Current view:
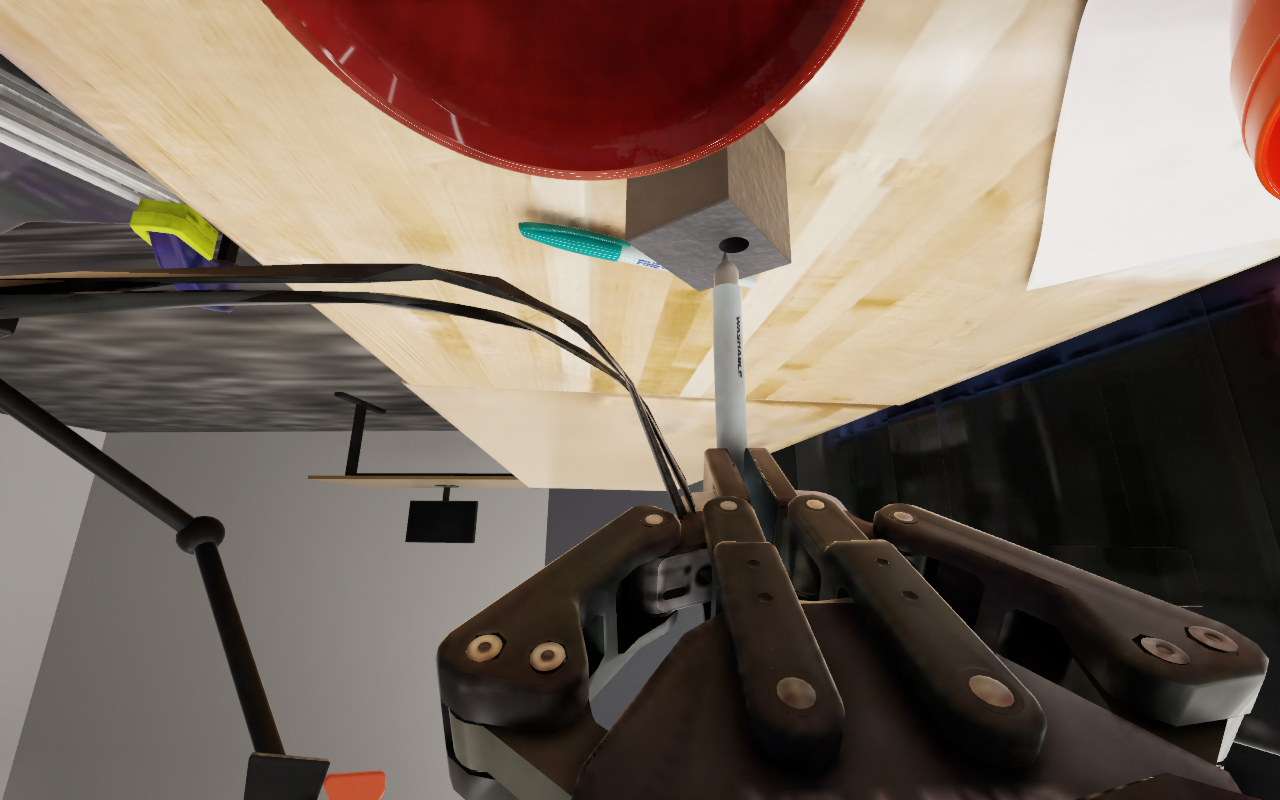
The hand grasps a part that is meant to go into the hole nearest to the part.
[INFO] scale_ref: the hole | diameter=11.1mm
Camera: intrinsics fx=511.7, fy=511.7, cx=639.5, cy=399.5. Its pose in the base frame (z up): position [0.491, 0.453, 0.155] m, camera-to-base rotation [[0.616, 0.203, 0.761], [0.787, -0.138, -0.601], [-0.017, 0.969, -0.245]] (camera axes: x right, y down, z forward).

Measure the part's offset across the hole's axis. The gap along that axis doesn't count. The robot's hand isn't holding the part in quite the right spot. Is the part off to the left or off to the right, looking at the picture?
It's off to the left.

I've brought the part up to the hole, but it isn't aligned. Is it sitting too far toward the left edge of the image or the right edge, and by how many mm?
The left edge, 3 mm

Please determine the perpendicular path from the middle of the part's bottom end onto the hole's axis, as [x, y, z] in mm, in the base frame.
[3.3, 1.9, 0.0]

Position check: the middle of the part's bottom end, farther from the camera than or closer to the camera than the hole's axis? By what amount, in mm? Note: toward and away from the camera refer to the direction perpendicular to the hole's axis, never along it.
Closer, 2 mm

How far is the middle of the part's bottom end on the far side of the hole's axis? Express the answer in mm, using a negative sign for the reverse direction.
-2

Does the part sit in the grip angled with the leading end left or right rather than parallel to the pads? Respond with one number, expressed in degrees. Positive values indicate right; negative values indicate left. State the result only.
1

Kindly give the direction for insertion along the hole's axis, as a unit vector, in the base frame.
[0.00, 0.00, -1.00]

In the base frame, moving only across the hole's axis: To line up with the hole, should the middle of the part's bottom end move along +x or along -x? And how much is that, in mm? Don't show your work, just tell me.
+x, 3 mm

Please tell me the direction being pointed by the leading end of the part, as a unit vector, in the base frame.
[-0.01, 0.00, -1.00]

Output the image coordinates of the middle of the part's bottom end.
[725, 252]

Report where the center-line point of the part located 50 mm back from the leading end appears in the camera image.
[729, 384]

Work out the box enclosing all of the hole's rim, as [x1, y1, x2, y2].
[718, 237, 749, 253]

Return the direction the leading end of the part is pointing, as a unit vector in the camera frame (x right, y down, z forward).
[0.01, -0.97, 0.23]

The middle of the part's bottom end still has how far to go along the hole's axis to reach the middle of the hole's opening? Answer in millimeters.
4 mm

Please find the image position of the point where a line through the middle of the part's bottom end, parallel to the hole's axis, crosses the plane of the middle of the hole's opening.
[724, 243]

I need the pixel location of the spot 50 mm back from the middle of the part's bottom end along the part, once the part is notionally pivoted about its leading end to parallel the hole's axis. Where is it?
[728, 384]
